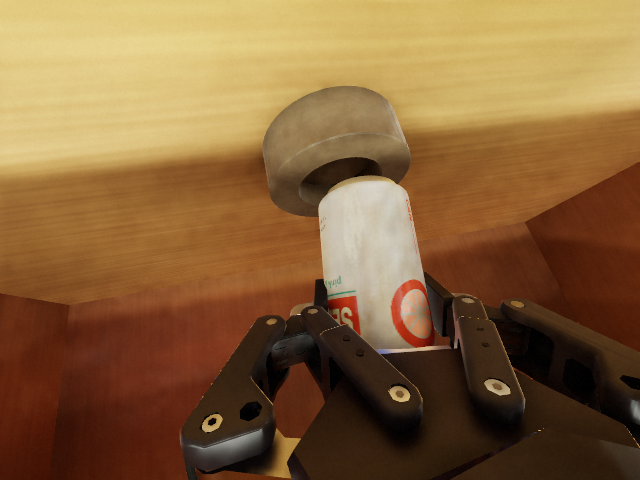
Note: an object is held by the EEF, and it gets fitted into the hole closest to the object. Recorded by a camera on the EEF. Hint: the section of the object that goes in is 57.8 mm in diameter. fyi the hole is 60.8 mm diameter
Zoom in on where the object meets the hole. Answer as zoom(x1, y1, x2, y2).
zoom(250, 90, 550, 390)
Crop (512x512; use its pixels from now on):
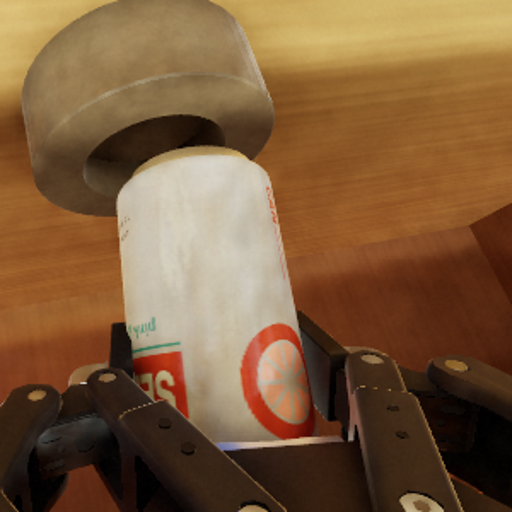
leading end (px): (189, 177)
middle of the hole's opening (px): (154, 162)
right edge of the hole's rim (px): (225, 139)
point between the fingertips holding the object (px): (203, 337)
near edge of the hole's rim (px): (140, 121)
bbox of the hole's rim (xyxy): [83, 114, 225, 198]
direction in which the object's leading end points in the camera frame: [-0.07, -0.95, 0.30]
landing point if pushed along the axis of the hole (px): (179, 143)
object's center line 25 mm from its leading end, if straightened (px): (206, 235)
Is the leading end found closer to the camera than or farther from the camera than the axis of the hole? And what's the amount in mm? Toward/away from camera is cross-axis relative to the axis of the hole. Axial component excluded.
8.0 mm closer
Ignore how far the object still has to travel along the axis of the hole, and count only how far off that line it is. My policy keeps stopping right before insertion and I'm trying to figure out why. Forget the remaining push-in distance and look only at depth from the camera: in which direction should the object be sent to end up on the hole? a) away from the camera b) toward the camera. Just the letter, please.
a
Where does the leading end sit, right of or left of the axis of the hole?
right
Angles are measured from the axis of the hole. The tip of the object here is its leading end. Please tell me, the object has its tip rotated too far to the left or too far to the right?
Too far to the right.
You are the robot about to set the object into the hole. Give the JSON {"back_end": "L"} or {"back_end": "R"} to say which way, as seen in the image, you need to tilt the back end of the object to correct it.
{"back_end": "R"}
